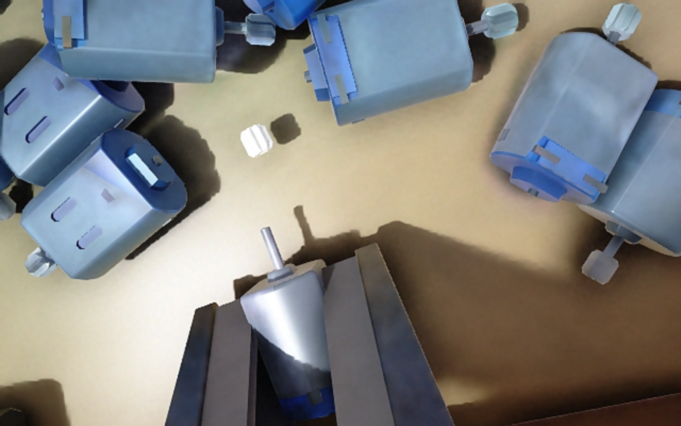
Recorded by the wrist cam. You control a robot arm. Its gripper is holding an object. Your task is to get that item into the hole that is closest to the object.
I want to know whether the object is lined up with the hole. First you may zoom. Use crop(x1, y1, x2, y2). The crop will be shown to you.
crop(120, 76, 470, 426)
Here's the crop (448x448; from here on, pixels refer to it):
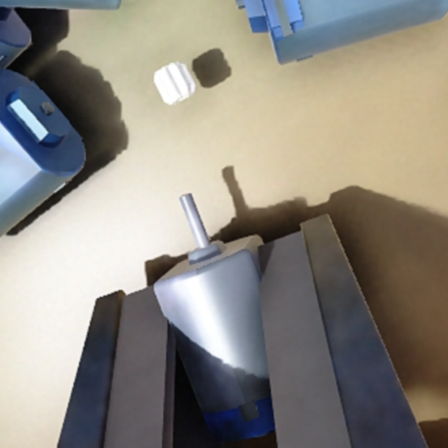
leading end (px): (184, 194)
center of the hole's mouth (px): (182, 98)
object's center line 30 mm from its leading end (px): (257, 383)
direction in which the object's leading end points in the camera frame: [-0.36, -0.93, -0.03]
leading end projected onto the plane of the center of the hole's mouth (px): (144, 117)
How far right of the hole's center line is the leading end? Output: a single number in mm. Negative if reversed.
-6.2
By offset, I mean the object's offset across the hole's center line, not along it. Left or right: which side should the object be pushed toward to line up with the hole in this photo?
right
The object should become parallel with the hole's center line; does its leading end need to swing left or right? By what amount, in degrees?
left, 6 degrees
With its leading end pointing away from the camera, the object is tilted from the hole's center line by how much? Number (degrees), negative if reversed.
-1
